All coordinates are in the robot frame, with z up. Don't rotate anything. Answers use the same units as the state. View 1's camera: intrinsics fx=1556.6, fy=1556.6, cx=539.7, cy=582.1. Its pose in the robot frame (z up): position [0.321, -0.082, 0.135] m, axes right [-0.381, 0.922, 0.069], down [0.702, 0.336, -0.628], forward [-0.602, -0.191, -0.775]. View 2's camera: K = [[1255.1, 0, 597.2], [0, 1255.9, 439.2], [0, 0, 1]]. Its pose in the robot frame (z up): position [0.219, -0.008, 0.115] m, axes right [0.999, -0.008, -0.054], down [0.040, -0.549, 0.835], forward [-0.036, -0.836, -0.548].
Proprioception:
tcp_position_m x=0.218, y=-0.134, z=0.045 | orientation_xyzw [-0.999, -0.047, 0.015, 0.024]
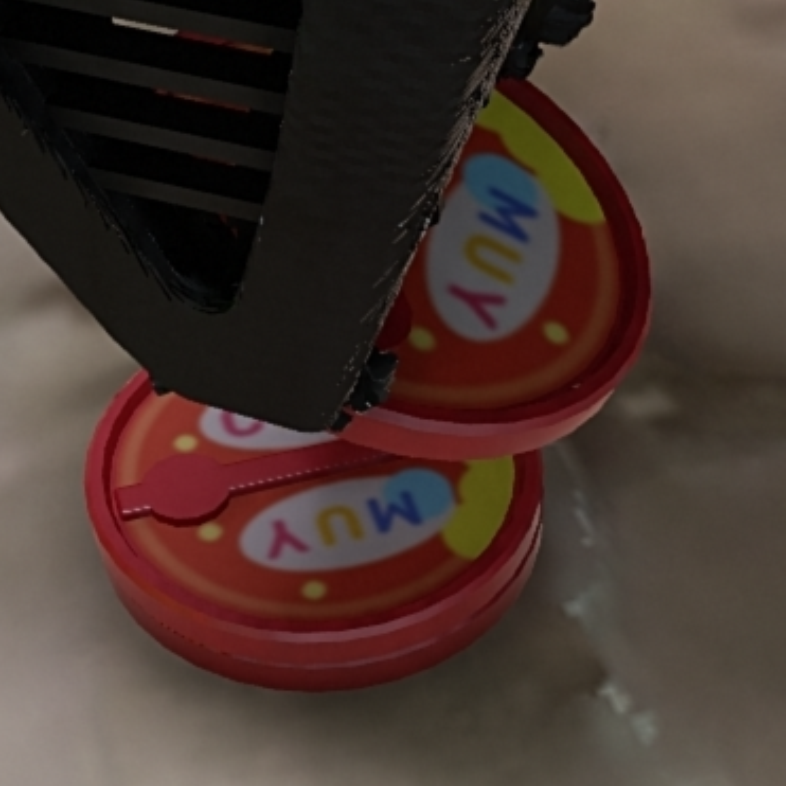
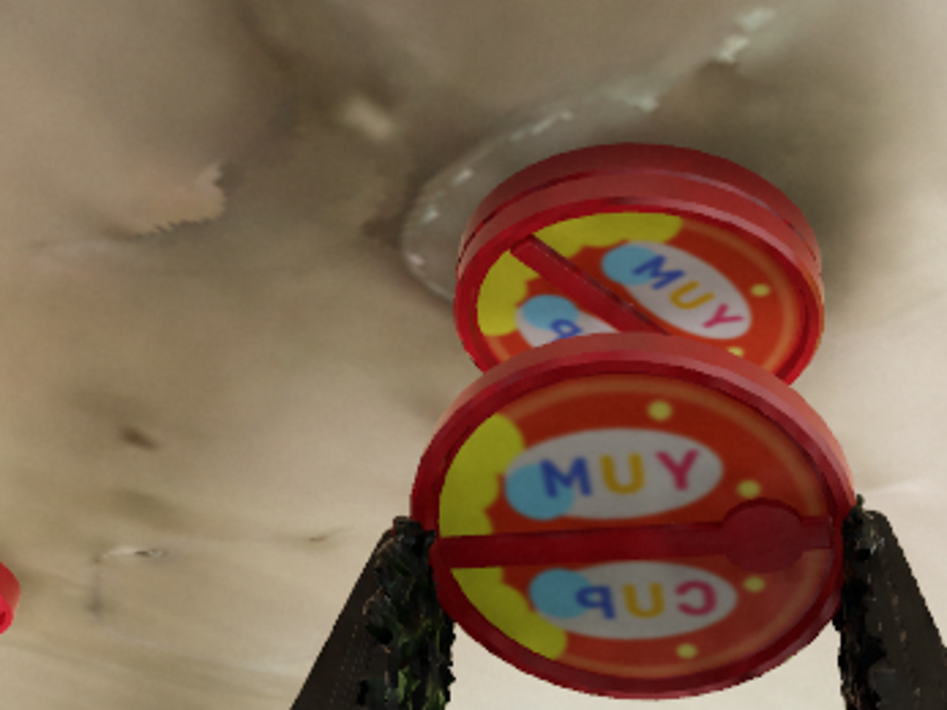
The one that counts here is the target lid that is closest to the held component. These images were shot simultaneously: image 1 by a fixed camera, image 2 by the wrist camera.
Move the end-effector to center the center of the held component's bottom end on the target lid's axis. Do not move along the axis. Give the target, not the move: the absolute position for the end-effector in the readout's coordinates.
x=0.217, y=-0.144, z=0.045

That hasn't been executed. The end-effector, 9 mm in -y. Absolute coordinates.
x=0.218, y=-0.143, z=0.045

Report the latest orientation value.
[-0.999, -0.047, 0.015, 0.024]
